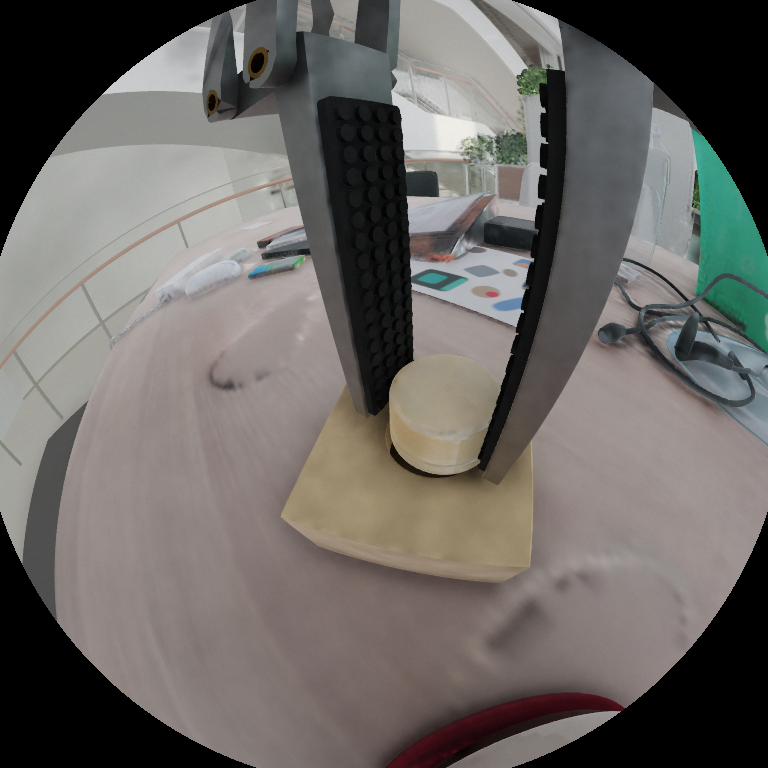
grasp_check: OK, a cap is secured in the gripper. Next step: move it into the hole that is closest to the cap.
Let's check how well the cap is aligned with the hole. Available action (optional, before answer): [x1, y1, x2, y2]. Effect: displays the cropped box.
[340, 320, 550, 530]
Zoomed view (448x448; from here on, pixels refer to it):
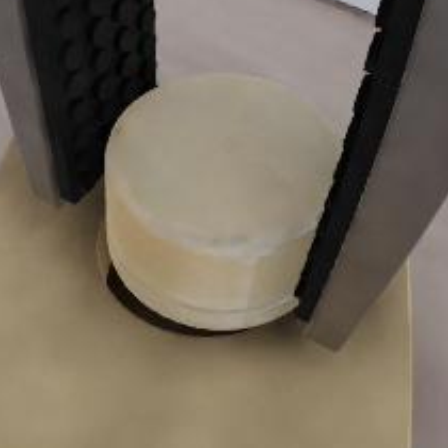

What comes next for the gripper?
Swing the cap's rear end 4° left, pivoting on its bottom. Shift the cap 2 mm left. Then guide it straight in.
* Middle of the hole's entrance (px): (207, 237)
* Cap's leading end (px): (218, 234)
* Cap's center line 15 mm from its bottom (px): (228, 156)
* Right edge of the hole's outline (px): (318, 235)
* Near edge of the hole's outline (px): (204, 337)
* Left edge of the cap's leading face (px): (108, 228)
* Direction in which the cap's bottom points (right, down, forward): [0.08, 0.72, 0.69]
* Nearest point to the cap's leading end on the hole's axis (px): (207, 231)
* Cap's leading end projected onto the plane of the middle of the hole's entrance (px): (218, 239)
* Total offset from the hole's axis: 2 mm
